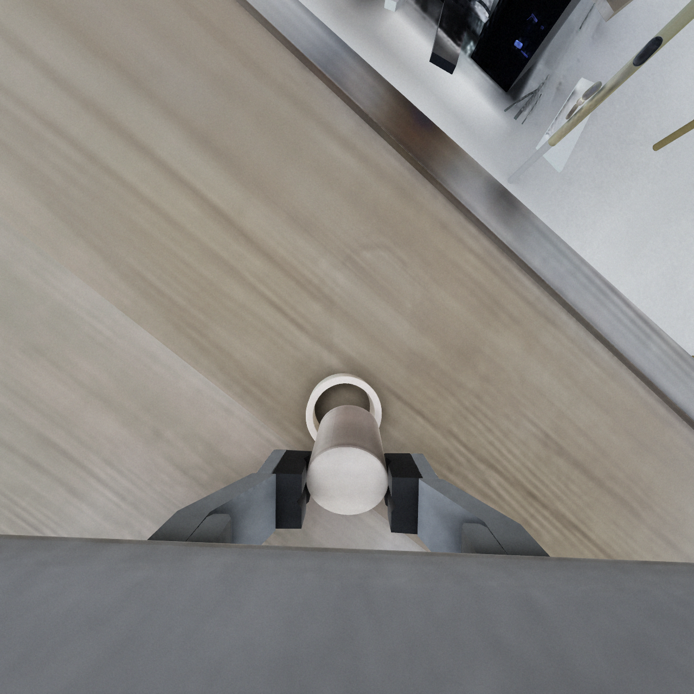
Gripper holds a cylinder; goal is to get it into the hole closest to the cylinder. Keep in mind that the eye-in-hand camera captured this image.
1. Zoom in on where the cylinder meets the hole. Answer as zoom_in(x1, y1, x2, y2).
zoom_in(230, 370, 410, 550)
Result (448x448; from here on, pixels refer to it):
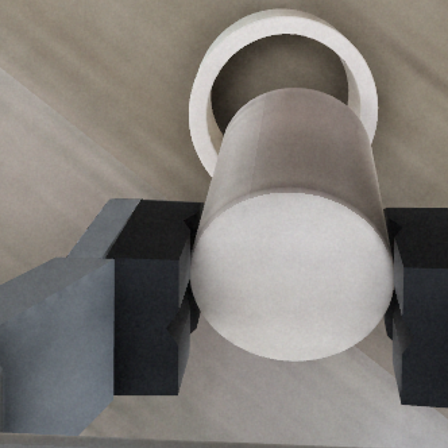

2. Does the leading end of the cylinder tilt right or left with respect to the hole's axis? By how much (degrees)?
10° right

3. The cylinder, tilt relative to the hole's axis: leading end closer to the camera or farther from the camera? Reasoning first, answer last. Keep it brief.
Leading end at (296, 153)
20 mm back along its center line: (293, 232)
If it were straight, that would be at (309, 203)
The difference has a component of 25.1 px farther from the camera
At about 6.34 px/mm, that's 25.1 / 6.34 = 4.0 mm
Its tail end leans asin(4.0 / 20) = 12° that way, so its leading end points closer to the camera
Final answer: closer

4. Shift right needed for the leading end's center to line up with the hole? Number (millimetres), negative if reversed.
-0.1

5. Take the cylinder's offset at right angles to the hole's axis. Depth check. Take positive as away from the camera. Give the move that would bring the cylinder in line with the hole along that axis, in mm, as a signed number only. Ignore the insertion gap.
-5.7
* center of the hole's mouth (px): (285, 112)
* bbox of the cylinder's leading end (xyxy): [222, 85, 371, 217]
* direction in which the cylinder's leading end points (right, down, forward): [0.03, -0.22, 0.97]
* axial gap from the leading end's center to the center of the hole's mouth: 8.1 mm
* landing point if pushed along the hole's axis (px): (292, 138)
